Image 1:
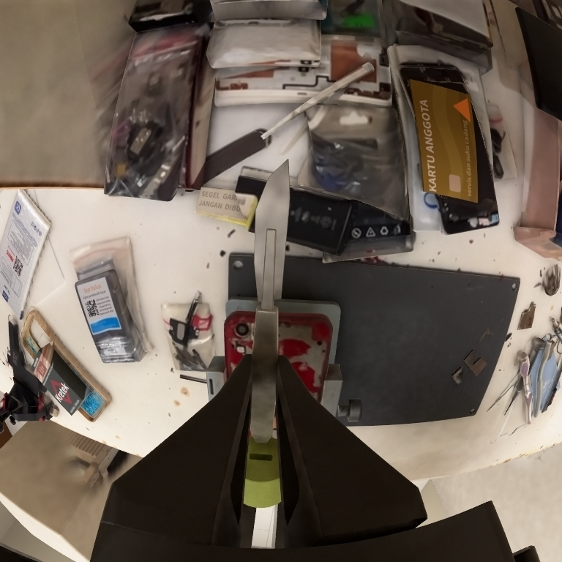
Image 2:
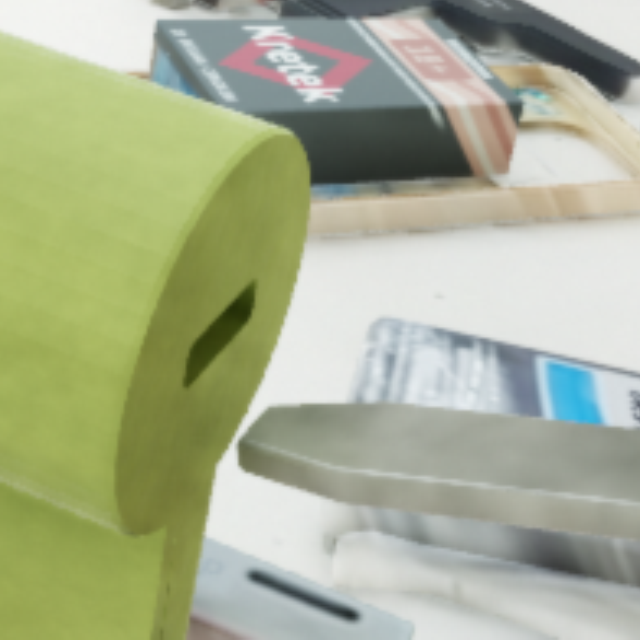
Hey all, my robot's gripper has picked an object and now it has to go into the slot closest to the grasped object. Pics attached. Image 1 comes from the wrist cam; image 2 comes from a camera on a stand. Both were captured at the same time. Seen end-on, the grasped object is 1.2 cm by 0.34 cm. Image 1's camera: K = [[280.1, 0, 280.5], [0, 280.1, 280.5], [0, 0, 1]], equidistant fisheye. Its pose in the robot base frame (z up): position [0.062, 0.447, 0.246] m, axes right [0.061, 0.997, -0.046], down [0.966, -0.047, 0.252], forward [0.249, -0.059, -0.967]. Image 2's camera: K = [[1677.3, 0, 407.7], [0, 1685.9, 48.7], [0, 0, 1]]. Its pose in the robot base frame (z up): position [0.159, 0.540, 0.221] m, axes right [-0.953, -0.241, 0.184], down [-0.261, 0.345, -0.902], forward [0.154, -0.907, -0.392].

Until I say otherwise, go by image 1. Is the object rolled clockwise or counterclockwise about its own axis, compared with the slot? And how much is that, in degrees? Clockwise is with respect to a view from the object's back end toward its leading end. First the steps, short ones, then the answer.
Across its leading end, its midline runs from [255, 440] to [267, 441]
Matched to the slot, that would run from [255, 440] to [267, 441]
So it's rolled about 0°
Answer: 0°

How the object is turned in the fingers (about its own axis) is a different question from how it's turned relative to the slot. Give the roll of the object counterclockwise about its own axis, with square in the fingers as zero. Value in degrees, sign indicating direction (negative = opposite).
-4

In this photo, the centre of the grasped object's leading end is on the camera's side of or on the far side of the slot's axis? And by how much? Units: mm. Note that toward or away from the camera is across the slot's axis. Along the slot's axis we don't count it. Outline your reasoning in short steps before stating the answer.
Image 1: leading end at [261, 440], slot at [260, 457]
Image 2: leading end at [250, 437], slot at [221, 332]
Let g be the gap along the axis, d the offset away from image 1's camera, and s the offset to the right in image 1
s ≈ 0.3 mm
In image 1 it looks 10.0 mm out along the axis: 0.63 g + 0.78 d = 10.0
In image 2 it looks 5.7 mm out along the axis: 0.95 g + 0.2 d - 0.23 s = 5.7
Solving: g = 4.1 mm, d = 9.5 mm
Answer: far side, 9.5 mm

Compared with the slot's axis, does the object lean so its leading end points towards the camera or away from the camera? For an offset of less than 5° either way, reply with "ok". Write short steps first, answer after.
If it were straight, the object would be seen about 42° from end-on
It's seen about 24° from end-on
Its back end leans 42 - 24 = 18° towards the camera, so its leading end points away from the camera
Answer: away
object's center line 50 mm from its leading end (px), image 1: [263, 395]
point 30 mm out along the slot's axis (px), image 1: [261, 420]
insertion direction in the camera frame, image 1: [-0.05, 0.97, 0.25]
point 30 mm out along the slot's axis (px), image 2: [552, 459]
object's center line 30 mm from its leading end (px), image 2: [581, 475]
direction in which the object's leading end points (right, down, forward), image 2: [-0.92, -0.01, 0.39]
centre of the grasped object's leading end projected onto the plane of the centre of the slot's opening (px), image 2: [209, 420]
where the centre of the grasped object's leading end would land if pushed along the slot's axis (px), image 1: [261, 445]

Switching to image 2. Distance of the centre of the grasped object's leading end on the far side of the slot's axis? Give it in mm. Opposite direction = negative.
6.1

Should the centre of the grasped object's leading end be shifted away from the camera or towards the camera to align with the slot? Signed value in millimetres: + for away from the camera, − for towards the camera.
-6.1
